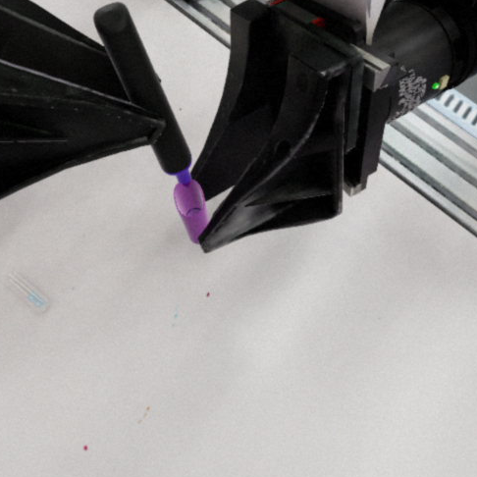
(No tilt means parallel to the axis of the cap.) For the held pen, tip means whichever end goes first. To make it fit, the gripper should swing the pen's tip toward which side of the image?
Left

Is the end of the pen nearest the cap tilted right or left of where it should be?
right

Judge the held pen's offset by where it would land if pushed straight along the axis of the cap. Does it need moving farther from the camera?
No.

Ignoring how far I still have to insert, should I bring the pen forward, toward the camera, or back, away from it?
I should bring it forward.

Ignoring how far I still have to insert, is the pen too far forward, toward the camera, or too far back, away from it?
It's too far back.
